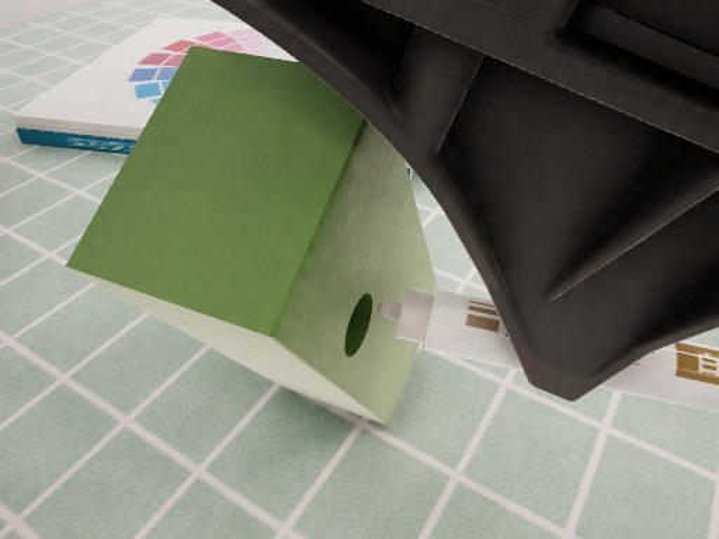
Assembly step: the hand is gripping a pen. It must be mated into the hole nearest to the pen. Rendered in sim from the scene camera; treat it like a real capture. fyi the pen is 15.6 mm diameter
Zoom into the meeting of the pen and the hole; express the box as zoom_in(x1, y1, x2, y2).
zoom_in(290, 220, 510, 440)
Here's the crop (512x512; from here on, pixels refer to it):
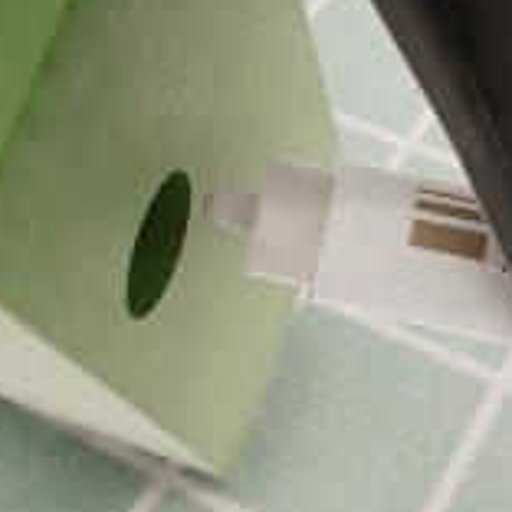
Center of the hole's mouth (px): (160, 244)
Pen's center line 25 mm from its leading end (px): (432, 251)
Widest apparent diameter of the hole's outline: 156 px
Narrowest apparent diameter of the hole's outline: 47 px
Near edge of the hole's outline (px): (135, 239)
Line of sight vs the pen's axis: 87°
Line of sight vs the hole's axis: 73°
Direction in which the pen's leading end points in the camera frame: [-0.97, -0.20, 0.11]
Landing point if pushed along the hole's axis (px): (180, 195)
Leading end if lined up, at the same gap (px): (183, 252)
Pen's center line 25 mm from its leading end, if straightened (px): (428, 270)

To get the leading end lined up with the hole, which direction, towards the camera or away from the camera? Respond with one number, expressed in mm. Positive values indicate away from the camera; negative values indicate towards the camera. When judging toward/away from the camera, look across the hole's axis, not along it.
-2.0

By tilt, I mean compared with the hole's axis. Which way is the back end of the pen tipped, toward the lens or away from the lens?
Away from the lens

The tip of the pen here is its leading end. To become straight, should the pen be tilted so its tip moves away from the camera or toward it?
It should be tilted so its tip moves away from the camera.

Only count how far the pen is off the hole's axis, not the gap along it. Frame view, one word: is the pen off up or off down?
up

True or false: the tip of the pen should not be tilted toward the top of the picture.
False
